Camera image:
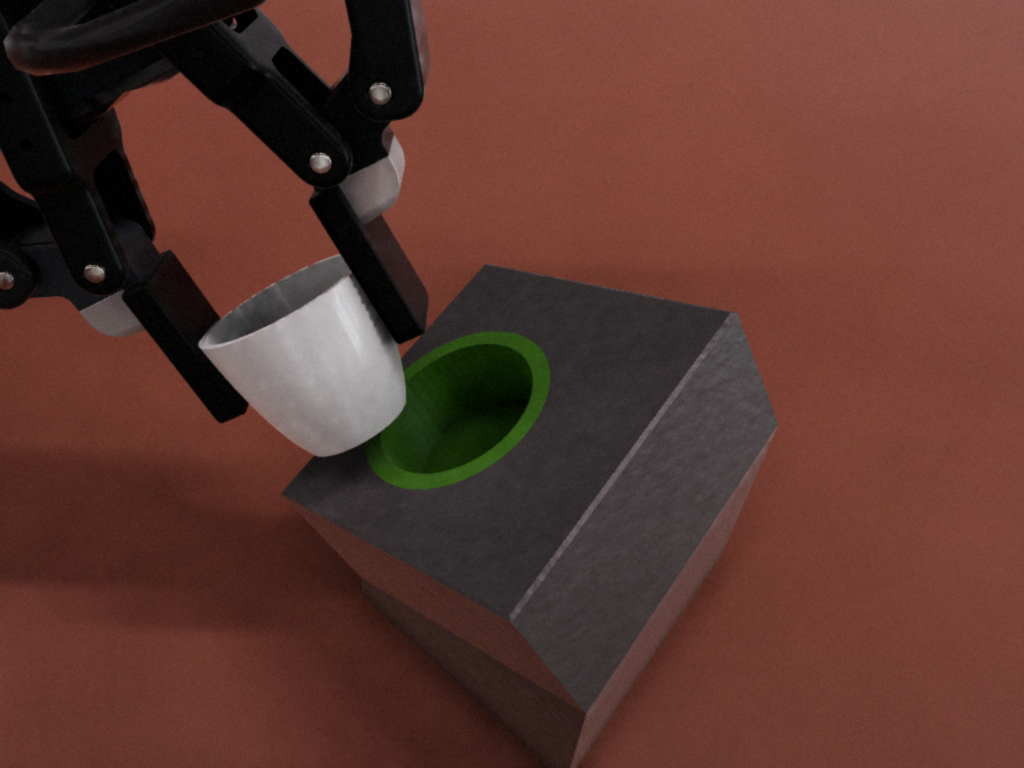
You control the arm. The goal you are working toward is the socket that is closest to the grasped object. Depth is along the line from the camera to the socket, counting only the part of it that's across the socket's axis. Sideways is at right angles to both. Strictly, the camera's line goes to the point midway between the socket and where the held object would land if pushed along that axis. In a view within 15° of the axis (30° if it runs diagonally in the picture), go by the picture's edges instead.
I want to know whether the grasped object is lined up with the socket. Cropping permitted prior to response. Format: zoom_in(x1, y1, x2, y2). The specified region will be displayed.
zoom_in(220, 170, 780, 730)
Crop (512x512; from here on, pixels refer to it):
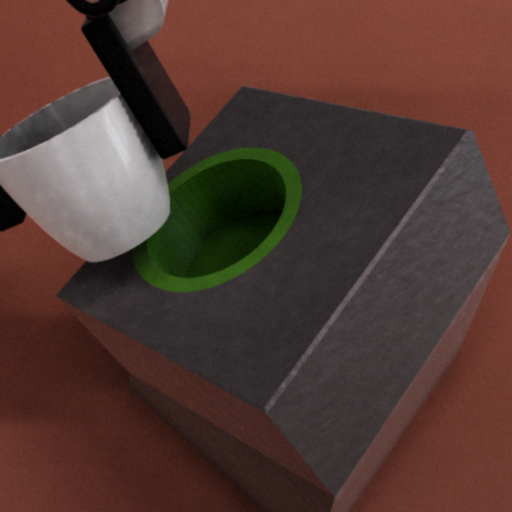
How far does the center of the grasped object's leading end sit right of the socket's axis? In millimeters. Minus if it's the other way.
-22
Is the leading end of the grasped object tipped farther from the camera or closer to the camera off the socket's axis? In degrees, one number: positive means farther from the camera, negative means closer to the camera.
-16
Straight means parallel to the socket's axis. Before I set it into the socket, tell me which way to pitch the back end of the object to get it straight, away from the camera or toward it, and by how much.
Toward the camera by 16°
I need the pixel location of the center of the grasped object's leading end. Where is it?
(126, 231)
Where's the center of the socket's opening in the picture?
(214, 215)
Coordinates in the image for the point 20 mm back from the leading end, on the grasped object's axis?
(88, 169)
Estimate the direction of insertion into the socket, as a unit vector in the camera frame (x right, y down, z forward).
[0.41, 0.66, 0.63]
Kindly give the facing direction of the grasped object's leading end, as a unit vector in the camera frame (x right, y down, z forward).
[0.43, 0.82, 0.37]
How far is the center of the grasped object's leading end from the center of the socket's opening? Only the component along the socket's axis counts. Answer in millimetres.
8 mm
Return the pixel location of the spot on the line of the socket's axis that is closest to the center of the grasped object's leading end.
(202, 197)
